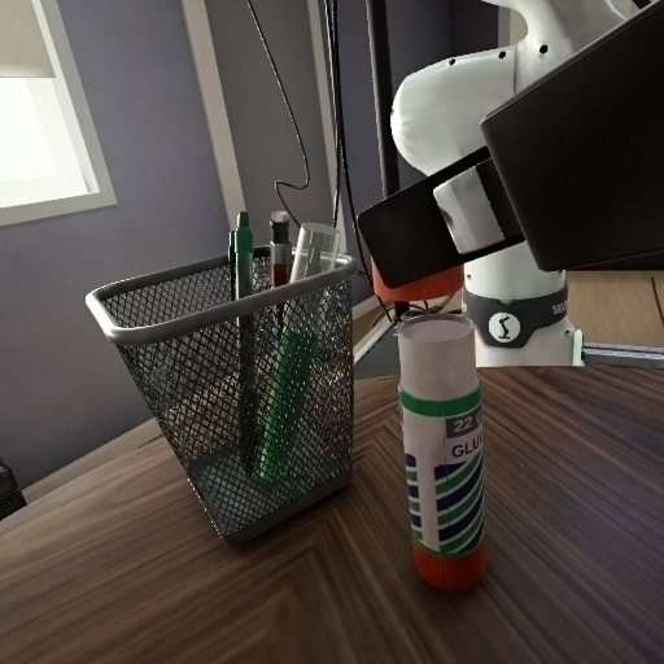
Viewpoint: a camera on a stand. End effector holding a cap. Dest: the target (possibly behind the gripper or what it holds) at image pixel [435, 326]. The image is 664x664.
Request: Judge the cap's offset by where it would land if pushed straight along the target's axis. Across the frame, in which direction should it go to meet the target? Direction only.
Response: right

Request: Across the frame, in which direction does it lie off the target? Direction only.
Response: left

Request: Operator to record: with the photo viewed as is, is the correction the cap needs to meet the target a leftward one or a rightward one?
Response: Rightward
